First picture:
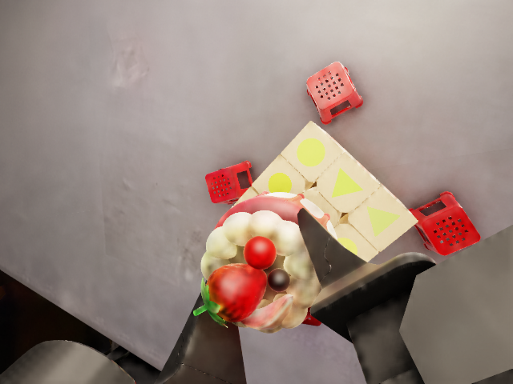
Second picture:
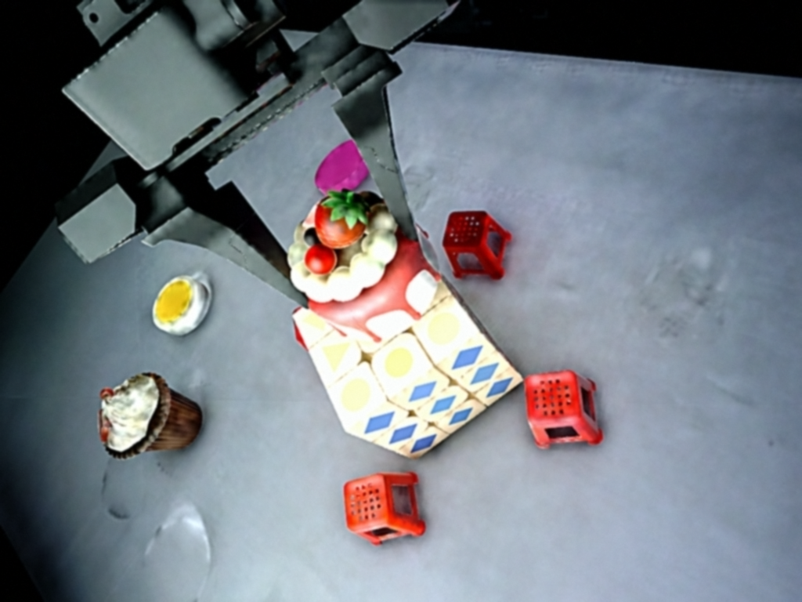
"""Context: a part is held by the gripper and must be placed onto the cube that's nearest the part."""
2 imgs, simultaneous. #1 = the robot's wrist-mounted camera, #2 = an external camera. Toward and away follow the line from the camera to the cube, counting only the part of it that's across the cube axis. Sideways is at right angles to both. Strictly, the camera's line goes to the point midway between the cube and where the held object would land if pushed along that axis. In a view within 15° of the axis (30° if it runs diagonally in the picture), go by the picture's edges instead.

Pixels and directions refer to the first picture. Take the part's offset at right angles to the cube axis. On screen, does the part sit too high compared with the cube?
No
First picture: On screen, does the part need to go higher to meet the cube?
Yes
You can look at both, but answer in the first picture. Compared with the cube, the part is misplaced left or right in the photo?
Left
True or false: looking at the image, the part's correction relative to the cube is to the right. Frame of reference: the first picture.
True
